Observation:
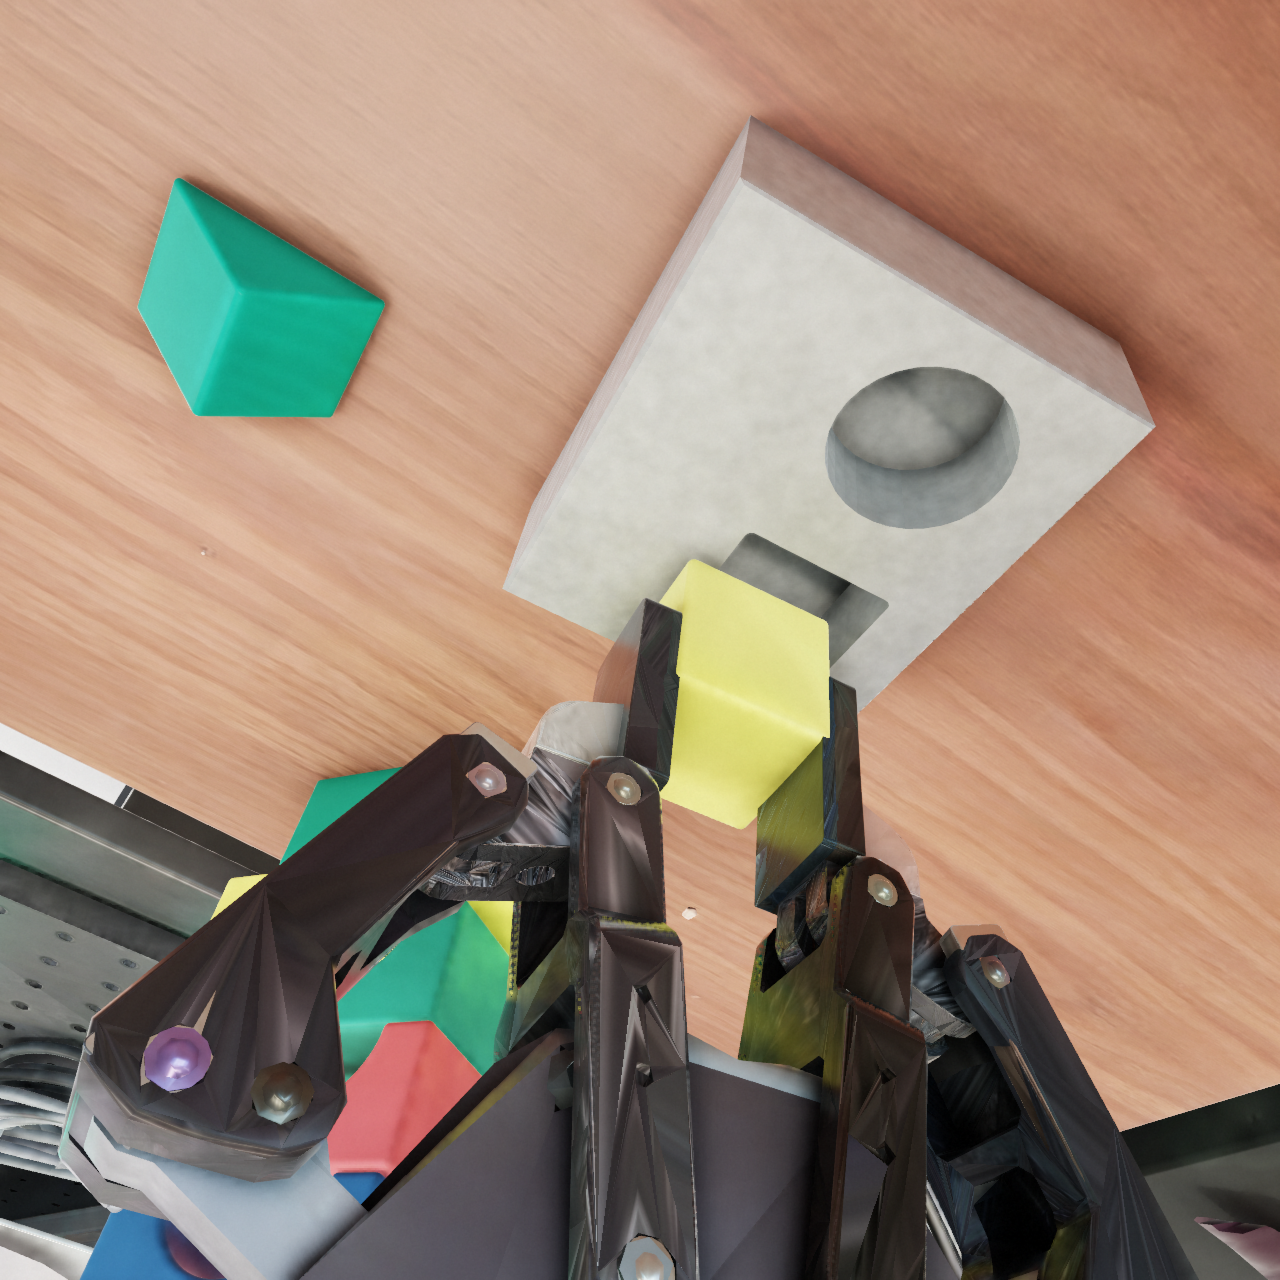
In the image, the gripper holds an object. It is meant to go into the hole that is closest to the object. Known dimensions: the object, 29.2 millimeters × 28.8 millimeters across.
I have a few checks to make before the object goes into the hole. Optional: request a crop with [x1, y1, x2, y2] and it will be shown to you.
[470, 400, 990, 920]
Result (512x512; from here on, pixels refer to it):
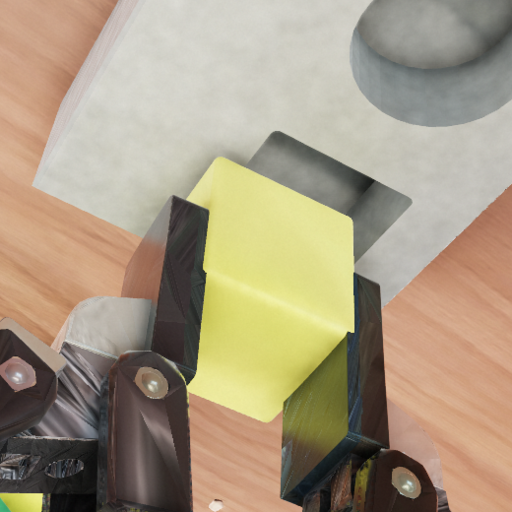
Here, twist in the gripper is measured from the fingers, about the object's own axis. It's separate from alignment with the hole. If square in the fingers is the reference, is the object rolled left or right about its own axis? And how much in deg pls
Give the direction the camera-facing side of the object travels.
right, 1°
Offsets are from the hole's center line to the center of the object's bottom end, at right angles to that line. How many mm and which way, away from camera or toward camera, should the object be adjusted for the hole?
3.5 mm toward the camera.
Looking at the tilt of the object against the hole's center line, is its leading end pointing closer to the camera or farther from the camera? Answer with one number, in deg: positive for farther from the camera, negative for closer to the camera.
0
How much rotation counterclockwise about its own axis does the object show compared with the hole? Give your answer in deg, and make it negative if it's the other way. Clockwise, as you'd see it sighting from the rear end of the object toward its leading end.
+1
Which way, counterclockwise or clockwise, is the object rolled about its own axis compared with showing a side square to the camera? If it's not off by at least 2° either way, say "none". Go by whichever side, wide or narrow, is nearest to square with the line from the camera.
clockwise
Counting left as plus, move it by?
-9.5 mm
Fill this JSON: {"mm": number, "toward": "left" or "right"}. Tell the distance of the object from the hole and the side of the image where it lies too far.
{"mm": 9.5, "toward": "left"}
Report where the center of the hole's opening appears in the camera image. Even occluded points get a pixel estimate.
(300, 218)
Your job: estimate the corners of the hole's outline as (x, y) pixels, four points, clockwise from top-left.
(274, 128), (415, 200), (323, 296), (192, 234)
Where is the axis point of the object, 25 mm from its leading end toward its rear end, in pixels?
(239, 333)
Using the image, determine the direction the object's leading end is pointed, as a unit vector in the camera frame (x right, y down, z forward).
[0.12, -0.68, 0.73]
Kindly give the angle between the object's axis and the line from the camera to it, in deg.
43°
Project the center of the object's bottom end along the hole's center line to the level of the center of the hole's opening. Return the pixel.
(248, 228)
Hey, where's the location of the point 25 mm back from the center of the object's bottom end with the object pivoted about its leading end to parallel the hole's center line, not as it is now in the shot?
(237, 332)
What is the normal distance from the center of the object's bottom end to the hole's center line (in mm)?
10.1 mm
